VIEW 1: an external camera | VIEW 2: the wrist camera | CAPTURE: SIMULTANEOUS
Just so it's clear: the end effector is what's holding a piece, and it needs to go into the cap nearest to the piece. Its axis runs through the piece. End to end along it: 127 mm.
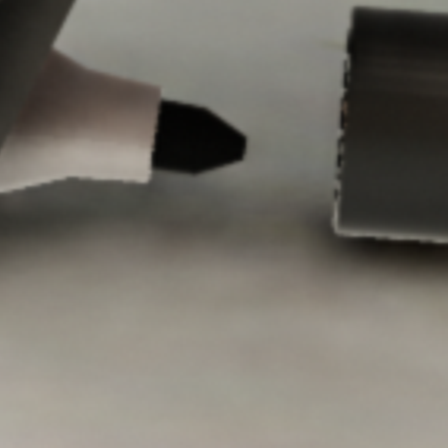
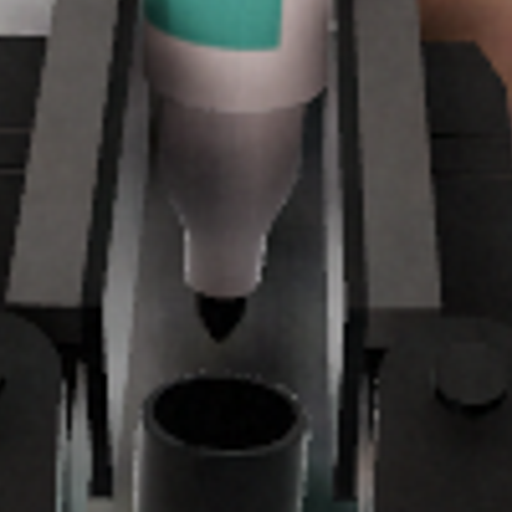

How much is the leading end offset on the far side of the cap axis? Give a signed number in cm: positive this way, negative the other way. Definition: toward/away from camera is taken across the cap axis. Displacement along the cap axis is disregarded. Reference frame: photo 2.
+0.2

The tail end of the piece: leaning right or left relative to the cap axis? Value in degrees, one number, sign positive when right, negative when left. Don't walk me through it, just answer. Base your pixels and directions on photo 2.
-1

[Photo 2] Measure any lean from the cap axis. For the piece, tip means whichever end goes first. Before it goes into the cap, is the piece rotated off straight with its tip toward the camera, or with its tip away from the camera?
It's rotated with its tip away from the camera.

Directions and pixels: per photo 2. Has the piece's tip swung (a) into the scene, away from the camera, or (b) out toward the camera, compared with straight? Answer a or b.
a

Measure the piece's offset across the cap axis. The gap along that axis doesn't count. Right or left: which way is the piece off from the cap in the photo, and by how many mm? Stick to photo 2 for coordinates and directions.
Left, 1 mm
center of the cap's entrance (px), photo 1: (342, 119)
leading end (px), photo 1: (245, 148)
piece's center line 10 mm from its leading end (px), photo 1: (95, 124)
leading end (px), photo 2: (219, 337)
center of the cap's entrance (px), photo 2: (224, 412)
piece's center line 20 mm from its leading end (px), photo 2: (231, 137)
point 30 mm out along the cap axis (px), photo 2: (248, 98)
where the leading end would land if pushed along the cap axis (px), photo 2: (214, 399)
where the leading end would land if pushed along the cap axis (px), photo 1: (339, 155)

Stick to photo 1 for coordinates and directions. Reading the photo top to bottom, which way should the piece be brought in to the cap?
Toward the top

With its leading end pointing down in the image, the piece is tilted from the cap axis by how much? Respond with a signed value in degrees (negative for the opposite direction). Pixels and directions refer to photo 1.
+5

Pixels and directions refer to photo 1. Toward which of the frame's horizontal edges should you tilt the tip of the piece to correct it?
Toward the top edge
